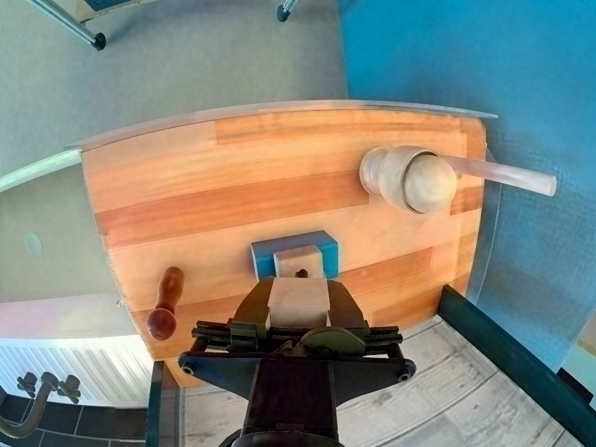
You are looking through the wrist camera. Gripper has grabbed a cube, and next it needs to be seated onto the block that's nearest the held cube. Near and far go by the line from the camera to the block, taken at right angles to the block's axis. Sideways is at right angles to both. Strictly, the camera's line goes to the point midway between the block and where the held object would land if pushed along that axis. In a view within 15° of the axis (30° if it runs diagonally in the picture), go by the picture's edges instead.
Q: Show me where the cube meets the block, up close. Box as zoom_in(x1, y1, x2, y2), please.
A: zoom_in(220, 180, 360, 320)
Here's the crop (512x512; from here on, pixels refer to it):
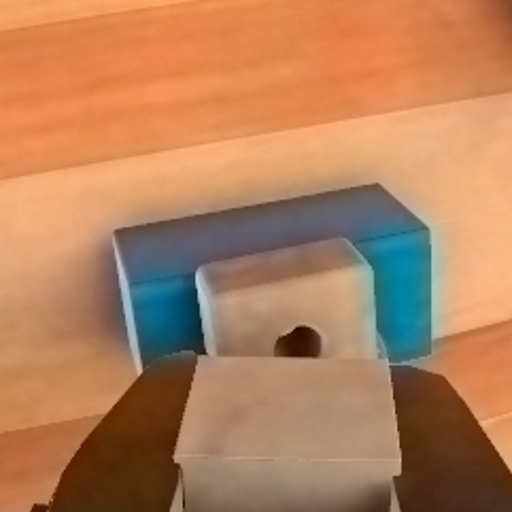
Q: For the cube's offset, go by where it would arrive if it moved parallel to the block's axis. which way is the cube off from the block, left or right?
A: left
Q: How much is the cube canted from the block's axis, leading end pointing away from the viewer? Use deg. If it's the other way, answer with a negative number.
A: 10
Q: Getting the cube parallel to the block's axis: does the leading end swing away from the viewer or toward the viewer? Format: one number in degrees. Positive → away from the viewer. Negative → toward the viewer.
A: -10
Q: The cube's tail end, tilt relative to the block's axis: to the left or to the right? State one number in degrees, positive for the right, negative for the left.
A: -15
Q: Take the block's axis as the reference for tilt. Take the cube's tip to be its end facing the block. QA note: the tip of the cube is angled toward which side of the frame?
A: Right
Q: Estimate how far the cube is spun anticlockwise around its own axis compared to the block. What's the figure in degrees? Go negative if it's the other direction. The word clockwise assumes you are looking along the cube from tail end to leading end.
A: -6
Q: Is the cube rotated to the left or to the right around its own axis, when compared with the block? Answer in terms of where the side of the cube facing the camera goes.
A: right
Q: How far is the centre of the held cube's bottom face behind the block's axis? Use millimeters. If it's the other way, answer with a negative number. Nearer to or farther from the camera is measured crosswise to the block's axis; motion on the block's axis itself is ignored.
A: 0
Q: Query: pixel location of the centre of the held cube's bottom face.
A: (292, 434)
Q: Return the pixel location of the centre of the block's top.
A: (299, 352)
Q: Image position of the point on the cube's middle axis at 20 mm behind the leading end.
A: (288, 507)
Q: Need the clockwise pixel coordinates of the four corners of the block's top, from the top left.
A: (208, 297), (374, 262), (381, 399), (227, 436)
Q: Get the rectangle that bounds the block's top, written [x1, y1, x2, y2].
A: [208, 262, 381, 436]
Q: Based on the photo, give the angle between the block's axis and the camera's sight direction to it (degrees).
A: 34°
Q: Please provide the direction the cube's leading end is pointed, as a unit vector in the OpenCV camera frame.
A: [0.04, -0.27, 0.96]
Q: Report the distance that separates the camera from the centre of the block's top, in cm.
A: 17.2 cm
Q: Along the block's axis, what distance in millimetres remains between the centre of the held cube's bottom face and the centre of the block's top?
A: 20 mm
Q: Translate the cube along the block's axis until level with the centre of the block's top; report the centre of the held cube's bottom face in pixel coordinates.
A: (261, 374)
